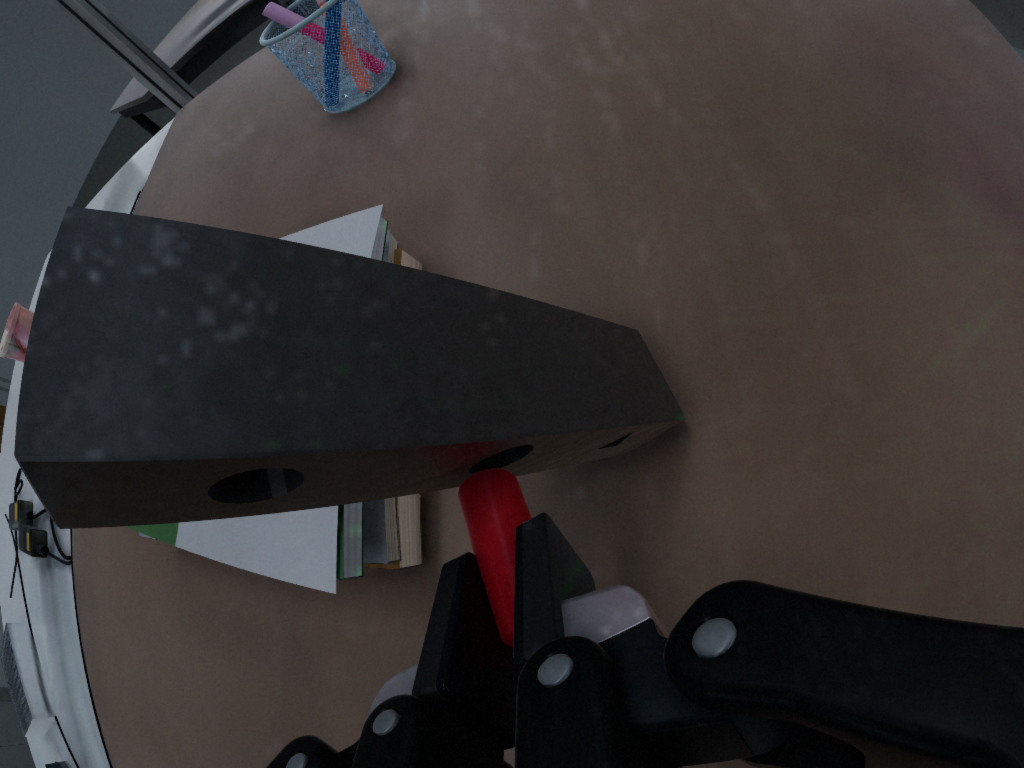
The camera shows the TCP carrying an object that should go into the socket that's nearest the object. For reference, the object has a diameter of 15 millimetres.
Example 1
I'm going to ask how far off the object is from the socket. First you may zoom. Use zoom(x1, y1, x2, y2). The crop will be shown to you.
zoom(380, 380, 590, 590)
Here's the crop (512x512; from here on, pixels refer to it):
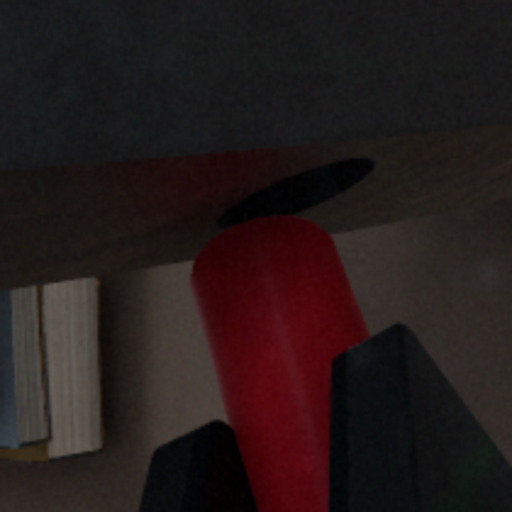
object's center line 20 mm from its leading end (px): (315, 427)
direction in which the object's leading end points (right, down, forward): [-0.29, -0.64, 0.71]

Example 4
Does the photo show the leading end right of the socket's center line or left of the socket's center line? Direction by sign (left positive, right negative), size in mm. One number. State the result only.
5.8
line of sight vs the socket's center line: 78 degrees
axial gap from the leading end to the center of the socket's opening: 4.4 mm
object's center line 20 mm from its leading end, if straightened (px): (332, 441)
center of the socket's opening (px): (296, 195)
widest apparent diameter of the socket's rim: 169 px
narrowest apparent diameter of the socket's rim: 36 px

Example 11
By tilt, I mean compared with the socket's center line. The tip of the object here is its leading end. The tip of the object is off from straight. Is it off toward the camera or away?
away

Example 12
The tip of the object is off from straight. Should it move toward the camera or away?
toward
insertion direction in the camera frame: [-0.37, -0.86, 0.36]
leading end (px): (258, 256)
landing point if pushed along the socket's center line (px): (243, 216)
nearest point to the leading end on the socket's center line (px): (312, 235)
